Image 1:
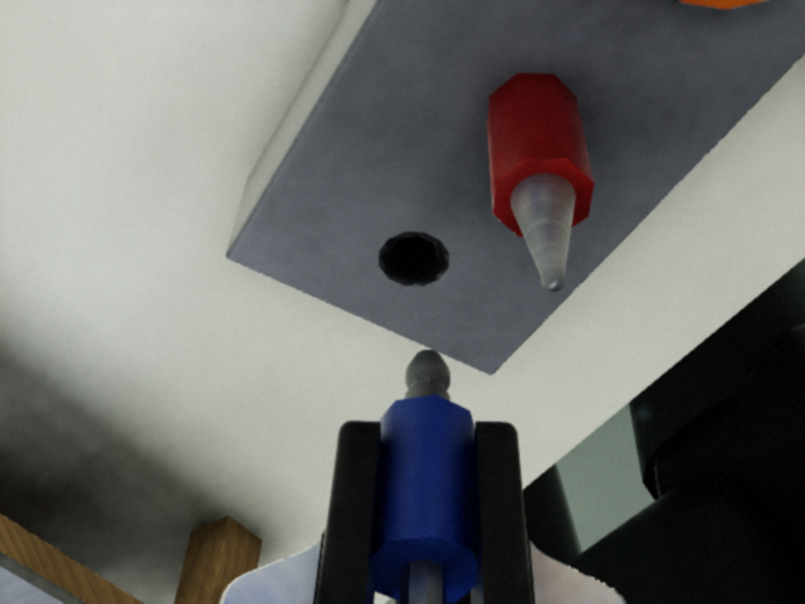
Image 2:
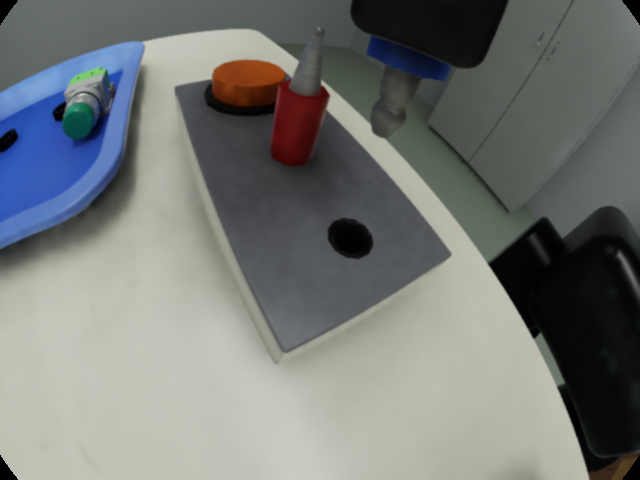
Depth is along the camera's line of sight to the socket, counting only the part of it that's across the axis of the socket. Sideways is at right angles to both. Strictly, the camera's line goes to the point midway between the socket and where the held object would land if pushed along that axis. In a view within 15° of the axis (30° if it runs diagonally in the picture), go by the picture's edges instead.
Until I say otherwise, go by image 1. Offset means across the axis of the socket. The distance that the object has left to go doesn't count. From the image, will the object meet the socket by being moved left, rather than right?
Yes
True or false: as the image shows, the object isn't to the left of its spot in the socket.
True
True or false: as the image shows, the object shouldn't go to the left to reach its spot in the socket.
False
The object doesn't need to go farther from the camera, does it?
Yes, it does.
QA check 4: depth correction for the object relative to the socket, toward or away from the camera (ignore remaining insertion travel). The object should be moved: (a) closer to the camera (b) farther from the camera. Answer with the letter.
b
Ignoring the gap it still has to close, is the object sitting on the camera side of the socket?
Yes
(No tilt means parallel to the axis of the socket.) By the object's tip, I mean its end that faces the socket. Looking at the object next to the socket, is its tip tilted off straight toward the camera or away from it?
Its tip is tilted off away from the camera.
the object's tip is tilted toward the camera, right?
no
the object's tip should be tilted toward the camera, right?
yes
